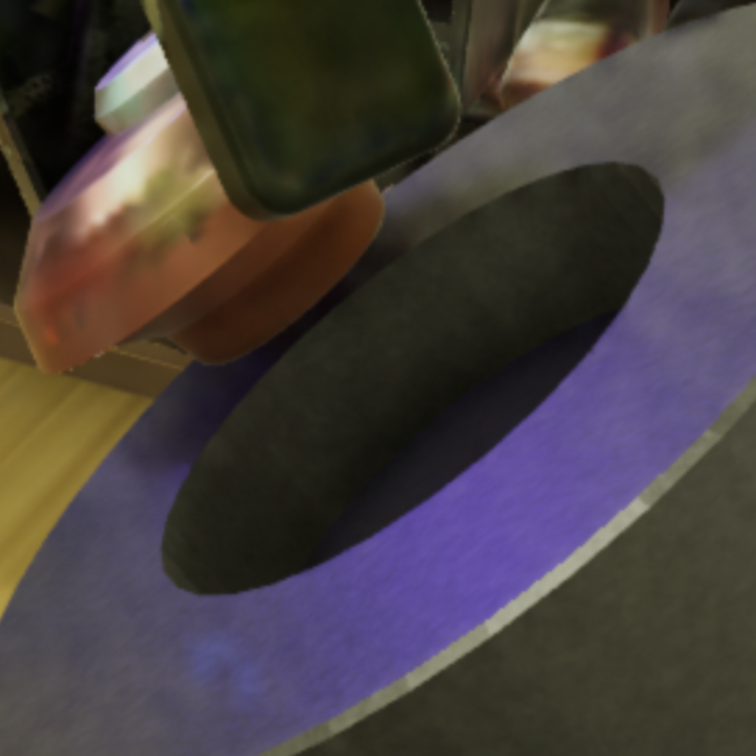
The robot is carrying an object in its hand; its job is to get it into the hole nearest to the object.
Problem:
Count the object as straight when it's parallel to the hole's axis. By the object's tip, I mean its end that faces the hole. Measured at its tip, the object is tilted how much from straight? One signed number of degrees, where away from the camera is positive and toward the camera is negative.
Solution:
-3°
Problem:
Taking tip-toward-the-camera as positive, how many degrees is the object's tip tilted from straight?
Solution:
3 degrees
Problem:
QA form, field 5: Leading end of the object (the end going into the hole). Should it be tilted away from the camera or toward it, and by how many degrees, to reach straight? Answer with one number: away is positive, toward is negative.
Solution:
3°
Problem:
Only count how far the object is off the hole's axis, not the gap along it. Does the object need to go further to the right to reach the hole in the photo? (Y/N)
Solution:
Y
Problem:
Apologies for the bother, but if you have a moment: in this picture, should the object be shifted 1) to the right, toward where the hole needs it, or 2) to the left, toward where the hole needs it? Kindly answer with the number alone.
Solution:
1
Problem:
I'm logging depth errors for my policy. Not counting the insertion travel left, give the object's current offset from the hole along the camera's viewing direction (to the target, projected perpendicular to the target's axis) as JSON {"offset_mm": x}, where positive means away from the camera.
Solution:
{"offset_mm": 32.5}
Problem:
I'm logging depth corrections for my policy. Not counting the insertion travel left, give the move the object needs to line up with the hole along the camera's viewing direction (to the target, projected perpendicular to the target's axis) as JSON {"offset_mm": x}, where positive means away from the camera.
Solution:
{"offset_mm": -32.5}
